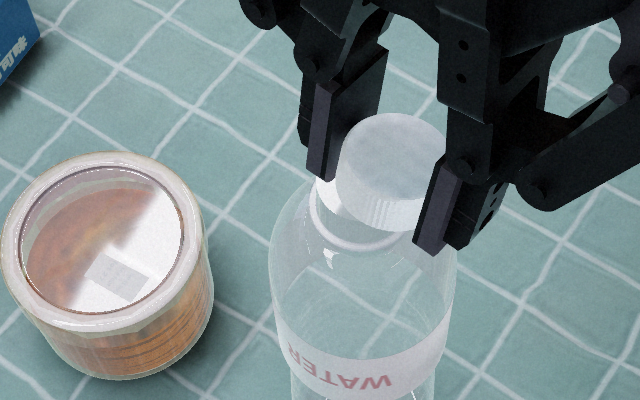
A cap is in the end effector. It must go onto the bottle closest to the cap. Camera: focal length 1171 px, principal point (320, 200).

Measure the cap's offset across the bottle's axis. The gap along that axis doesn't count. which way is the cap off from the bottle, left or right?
right

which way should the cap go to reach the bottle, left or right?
left

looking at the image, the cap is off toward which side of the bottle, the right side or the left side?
the right side

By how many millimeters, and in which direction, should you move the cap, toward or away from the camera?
4.6 mm away from the camera

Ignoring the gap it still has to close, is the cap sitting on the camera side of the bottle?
Yes

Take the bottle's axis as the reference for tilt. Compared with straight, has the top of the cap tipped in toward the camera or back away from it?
It has tipped 8 degrees back away from the camera.

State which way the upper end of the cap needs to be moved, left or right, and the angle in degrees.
Left, 7 degrees

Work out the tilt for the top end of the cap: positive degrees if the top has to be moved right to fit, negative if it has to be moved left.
-7°

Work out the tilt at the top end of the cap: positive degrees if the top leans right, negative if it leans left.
+7°
